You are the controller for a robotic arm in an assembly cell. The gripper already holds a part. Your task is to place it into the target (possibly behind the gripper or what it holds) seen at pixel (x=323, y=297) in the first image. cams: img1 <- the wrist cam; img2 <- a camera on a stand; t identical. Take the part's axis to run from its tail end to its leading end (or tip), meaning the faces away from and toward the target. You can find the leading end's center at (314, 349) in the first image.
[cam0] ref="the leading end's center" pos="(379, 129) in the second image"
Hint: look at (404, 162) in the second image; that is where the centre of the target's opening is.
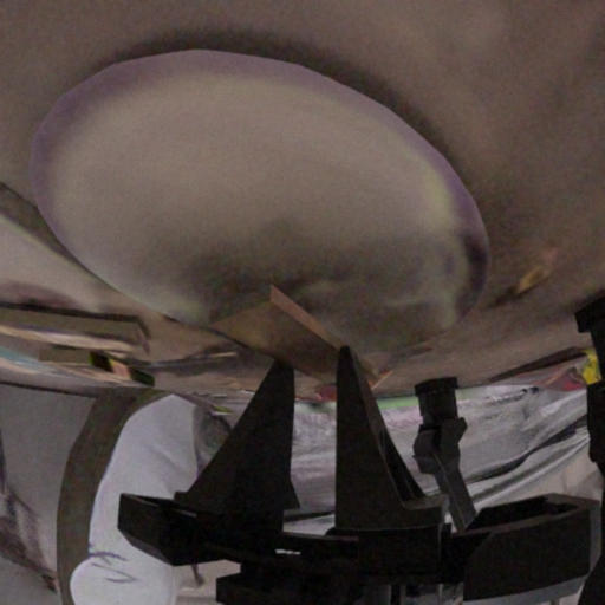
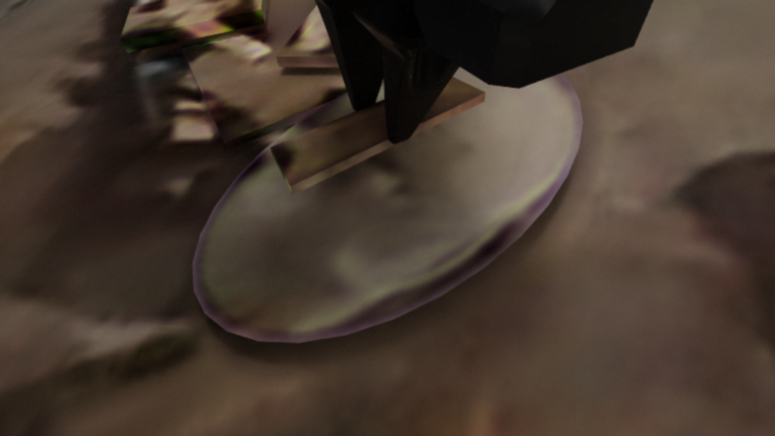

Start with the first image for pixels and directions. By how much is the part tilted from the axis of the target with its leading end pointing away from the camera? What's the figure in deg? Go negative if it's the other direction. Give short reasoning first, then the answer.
If it were straight, the part would be seen about 75° from end-on
It's seen about 71° from end-on
Its tail end leans 75 - 71 = 4° toward the camera, so its leading end points away from the camera
Answer: 4

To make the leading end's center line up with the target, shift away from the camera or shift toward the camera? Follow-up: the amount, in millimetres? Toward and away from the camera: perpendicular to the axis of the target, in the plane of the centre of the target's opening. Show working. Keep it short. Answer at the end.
The first image: leading end at (314, 349), target at (323, 297)
The second image: leading end at (379, 129), target at (404, 162)
Let g be the gap along the axis, d the offset away from the first image's camera, and s the offset to the right in the first image
s ≈ -5.8 mm
In the first image it looks 23.0 mm out along the axis: 0.91 g + 0.42 d + 0.01 s = 23.0
In the second image it looks -10.9 mm across the axis (right is positive): -0.99 d + 0.16 s = -10.9
Solving: g = 20.7 mm, d = 10.1 mm
Answer: Toward, 10.1 mm

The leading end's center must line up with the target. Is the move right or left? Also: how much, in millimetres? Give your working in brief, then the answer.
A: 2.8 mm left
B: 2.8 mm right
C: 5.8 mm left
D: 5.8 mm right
Leading end at (314, 349), target at (323, 297)
Gap along the axis ≈ 20.8 mm
Pushed straight in, it lands at (311, 307)
Its miss has a component of 12.6 px left
Scale that way ≈ 2.16 px/mm
Offset = 12.6 / 2.16 = 5.8 mm
Answer: D

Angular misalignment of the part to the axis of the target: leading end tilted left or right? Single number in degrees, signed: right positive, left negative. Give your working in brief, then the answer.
Leading end at (314, 349)
10 mm back along its center line: (314, 370)
If it were straight, that would be at (315, 371)
The difference has a component of 0.6 px left
At about 2.26 px/mm, that's 0.6 / 2.26 = 0.3 mm
Its tail end leans asin(0.3 / 10) = 2° that way, so its leading end points right
Answer: 2
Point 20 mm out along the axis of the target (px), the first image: (326, 340)
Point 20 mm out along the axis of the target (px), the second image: (401, 133)
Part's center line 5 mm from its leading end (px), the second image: (379, 121)
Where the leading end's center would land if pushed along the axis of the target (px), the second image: (384, 159)
